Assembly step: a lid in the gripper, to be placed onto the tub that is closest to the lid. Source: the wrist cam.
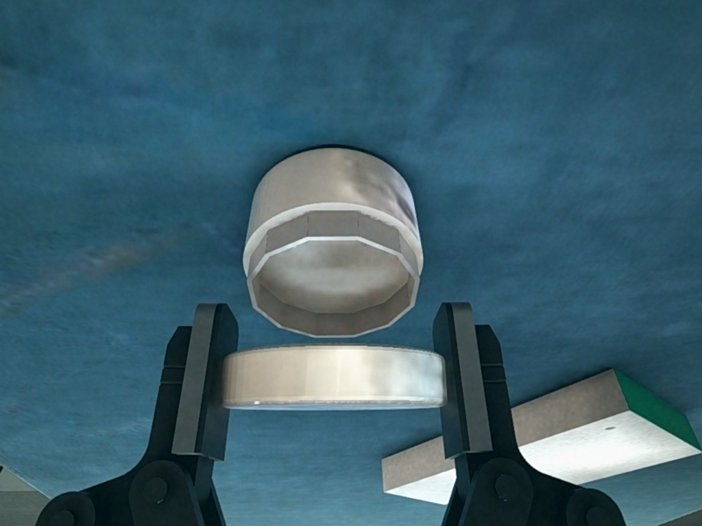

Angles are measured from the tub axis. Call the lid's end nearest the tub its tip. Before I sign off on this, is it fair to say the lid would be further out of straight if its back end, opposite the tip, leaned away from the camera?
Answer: Yes

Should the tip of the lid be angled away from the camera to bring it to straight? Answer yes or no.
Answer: yes

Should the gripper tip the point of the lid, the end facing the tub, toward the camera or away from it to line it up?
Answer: Away from it
